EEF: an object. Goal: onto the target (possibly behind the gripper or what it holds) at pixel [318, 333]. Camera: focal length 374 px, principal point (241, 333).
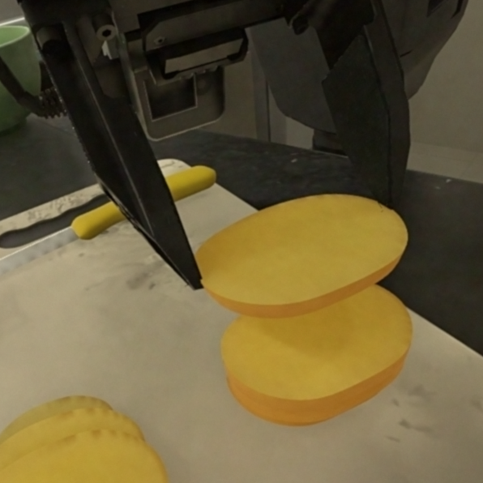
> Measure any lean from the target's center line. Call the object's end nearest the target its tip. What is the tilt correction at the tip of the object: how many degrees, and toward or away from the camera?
1.5° away from the camera
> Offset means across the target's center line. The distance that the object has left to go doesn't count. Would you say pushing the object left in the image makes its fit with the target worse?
Yes
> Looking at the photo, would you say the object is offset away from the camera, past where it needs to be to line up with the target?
Yes
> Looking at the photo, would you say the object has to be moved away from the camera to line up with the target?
No
